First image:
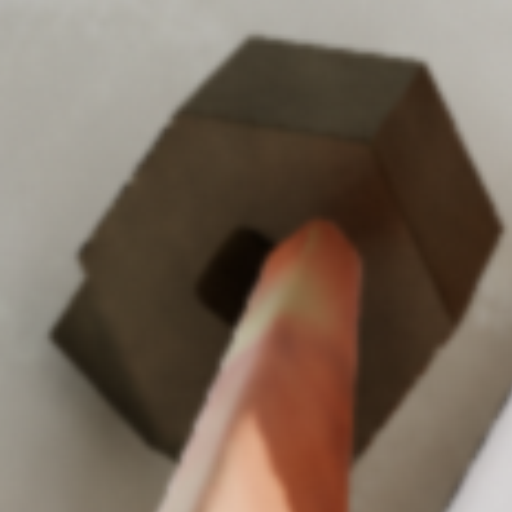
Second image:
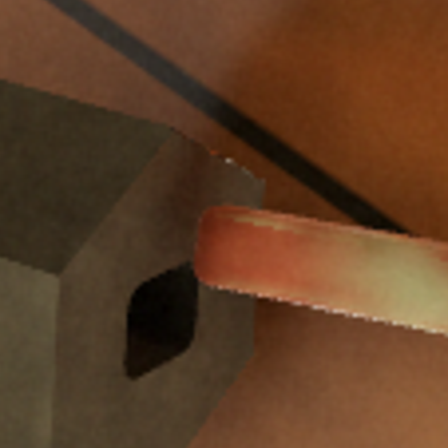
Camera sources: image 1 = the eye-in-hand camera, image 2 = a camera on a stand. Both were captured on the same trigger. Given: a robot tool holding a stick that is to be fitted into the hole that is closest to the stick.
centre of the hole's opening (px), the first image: (261, 292)
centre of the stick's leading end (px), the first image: (316, 253)
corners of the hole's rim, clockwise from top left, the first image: (239, 217), (336, 292), (282, 367), (186, 292)
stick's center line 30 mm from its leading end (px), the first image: (279, 423)
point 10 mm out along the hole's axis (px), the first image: (230, 337)
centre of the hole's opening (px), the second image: (162, 319)
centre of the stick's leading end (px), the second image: (202, 241)
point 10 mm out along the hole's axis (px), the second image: (257, 350)
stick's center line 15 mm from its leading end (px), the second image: (362, 271)
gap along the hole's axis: 0.2 cm
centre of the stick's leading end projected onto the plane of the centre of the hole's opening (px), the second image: (180, 234)
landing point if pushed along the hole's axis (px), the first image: (323, 244)

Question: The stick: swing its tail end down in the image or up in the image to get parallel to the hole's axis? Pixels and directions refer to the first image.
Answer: up

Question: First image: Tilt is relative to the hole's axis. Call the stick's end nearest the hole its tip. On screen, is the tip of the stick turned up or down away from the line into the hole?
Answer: up

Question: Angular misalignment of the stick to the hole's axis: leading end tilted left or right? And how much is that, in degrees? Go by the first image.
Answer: left, 8.5 deg

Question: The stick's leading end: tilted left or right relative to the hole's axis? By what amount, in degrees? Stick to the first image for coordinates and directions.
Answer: left, 8.5 deg

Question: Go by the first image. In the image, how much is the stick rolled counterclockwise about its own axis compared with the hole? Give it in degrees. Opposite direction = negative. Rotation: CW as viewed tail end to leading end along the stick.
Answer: -15.5

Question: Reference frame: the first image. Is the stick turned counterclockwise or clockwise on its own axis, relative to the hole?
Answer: clockwise

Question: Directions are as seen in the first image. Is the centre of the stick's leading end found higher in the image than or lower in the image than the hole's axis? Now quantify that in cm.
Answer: higher, 0.5 cm

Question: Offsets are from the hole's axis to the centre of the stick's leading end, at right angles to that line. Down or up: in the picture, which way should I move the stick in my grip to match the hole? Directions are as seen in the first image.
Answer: down

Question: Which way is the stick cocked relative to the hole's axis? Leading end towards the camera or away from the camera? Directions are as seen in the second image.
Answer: towards

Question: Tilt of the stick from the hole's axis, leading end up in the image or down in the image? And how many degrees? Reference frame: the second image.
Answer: down, 5.9 deg

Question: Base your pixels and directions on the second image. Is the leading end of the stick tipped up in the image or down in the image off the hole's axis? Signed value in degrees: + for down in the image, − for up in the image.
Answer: 5.9
